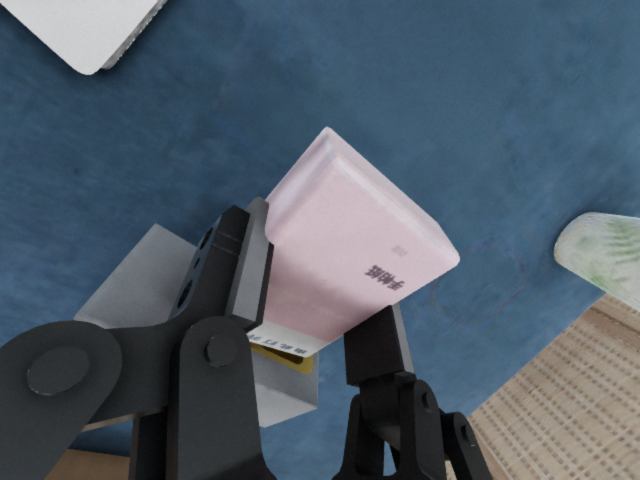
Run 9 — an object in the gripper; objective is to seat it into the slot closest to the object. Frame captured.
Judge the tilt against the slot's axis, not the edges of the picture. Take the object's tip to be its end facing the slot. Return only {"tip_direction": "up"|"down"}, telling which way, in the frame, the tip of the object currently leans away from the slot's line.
{"tip_direction": "down"}
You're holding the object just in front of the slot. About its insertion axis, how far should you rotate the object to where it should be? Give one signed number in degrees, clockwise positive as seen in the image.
+7°
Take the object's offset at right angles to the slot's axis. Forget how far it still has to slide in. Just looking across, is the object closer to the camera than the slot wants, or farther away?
closer
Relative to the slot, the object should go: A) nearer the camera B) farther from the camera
B
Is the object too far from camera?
No
